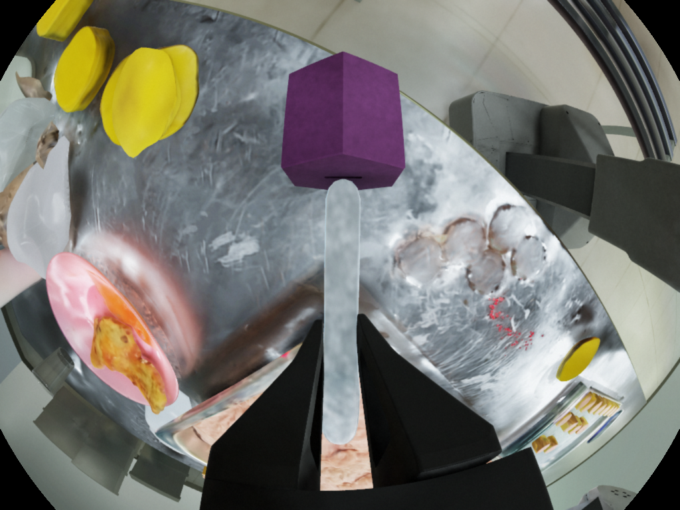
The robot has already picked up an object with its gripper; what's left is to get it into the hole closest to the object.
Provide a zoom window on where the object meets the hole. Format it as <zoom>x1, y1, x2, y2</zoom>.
<zoom>270, 150, 420, 300</zoom>
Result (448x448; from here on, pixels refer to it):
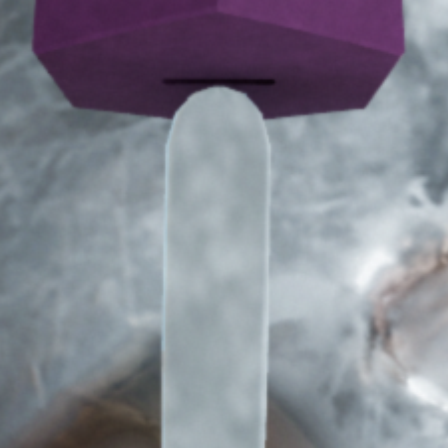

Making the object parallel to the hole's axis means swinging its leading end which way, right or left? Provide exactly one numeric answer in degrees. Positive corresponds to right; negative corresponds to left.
-1

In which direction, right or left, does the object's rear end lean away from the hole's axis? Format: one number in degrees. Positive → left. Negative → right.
1

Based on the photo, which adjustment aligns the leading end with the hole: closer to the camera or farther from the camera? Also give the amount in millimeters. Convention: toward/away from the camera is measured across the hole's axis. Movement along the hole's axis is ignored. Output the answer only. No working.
2.2 mm closer
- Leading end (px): [218, 88]
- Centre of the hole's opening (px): [218, 81]
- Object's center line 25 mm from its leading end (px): [216, 250]
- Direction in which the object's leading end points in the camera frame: [0.02, -1.00, 0.01]

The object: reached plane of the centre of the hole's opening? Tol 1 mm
Yes
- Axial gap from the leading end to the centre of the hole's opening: 0.4 mm
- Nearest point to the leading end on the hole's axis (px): [218, 83]
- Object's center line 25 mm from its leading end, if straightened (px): [217, 250]
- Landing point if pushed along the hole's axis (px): [218, 85]
